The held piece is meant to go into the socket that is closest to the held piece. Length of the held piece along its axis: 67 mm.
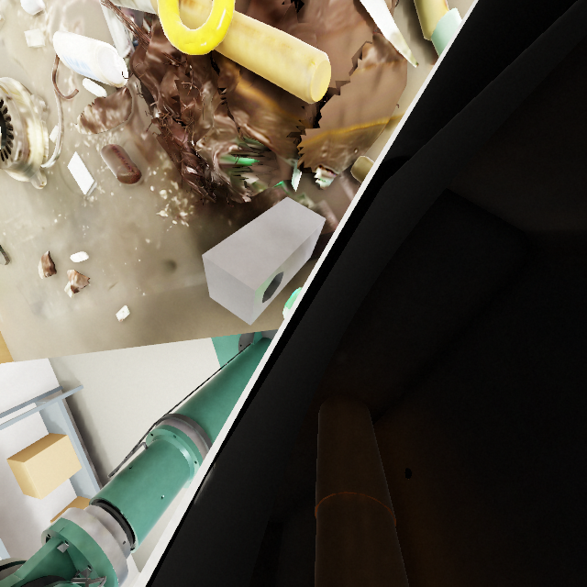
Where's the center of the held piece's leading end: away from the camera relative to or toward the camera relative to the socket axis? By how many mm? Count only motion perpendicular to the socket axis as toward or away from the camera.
Unclear from this view: probably between 7.0 mm toward and 5.0 mm away. I'd look again from closer, or from another side.
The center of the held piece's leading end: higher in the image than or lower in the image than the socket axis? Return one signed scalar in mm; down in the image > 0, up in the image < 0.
0.3
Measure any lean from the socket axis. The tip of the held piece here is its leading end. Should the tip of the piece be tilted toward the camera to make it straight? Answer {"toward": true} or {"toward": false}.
{"toward": true}
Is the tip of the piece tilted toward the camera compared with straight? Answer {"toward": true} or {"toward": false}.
{"toward": false}
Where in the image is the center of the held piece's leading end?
x=290, y=299
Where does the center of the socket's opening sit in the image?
x=273, y=287
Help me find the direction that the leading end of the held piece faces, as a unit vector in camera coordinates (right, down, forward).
[-0.81, -0.54, 0.22]
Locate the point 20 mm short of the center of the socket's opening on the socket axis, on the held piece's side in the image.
x=298, y=303
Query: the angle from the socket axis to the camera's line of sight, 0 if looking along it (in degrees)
76°
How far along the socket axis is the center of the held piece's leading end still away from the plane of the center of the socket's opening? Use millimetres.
14.2 mm
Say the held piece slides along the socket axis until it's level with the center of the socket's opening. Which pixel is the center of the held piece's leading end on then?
x=273, y=287
